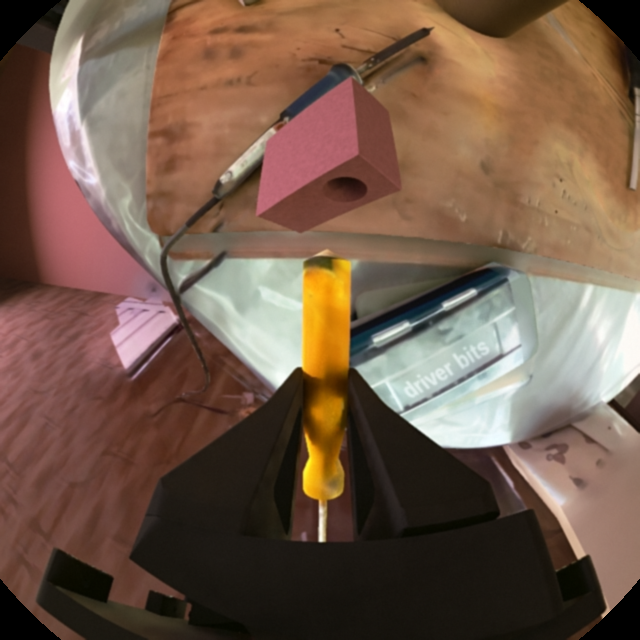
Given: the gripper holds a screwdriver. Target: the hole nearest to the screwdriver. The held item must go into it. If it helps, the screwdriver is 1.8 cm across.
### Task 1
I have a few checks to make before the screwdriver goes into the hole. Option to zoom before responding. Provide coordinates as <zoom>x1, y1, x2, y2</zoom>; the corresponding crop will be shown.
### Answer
<zoom>170, 160, 480, 470</zoom>
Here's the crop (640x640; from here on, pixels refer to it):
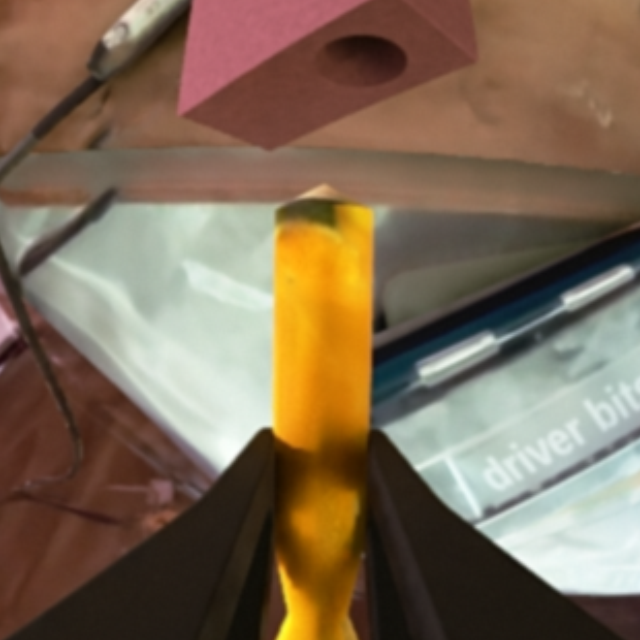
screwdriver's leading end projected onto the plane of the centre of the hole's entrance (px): (325, 62)
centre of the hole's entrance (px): (361, 62)
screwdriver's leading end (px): (324, 183)
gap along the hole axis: 27.6 mm
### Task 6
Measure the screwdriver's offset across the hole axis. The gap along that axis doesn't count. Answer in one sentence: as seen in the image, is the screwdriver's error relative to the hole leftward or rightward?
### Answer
Its error is leftward.
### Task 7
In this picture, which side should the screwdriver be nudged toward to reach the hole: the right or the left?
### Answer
It should be nudged toward the right.
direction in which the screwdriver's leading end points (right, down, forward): [0.01, -1.00, -0.07]
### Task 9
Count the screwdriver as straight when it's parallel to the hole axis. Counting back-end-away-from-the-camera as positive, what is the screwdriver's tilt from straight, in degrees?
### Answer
13 degrees
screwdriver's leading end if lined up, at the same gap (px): (363, 184)
